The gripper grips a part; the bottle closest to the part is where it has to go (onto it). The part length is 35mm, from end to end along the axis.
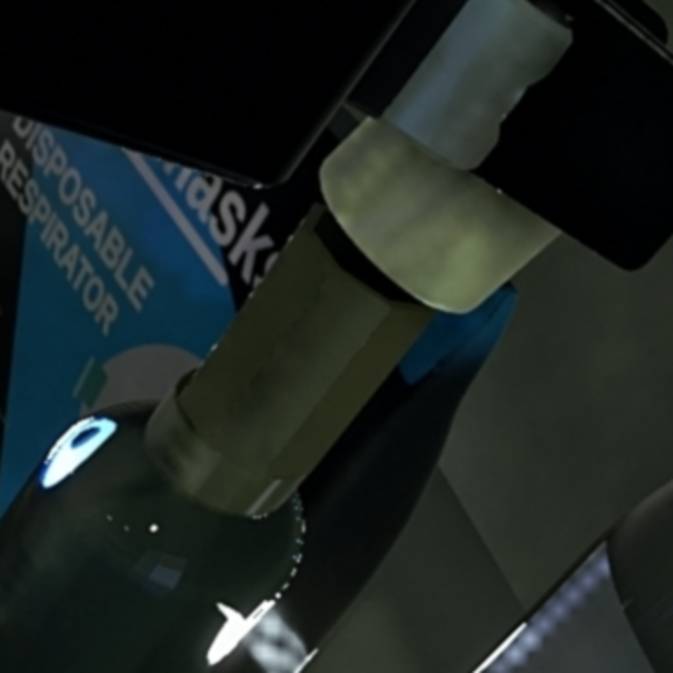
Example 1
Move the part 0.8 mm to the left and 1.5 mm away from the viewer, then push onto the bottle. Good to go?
Not yet. Tilt the part's tail end 8 degrees to the left and 3 degrees toward the viewer, pivoting on its lower end. Then make that move, and slide it straight on.
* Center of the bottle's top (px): (375, 257)
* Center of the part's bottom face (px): (396, 241)
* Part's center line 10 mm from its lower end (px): (451, 187)
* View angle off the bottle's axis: 66 degrees
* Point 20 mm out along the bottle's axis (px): (465, 135)
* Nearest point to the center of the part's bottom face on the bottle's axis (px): (393, 233)
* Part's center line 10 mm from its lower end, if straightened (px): (441, 180)
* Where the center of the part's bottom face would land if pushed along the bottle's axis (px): (378, 265)
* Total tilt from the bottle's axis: 9 degrees
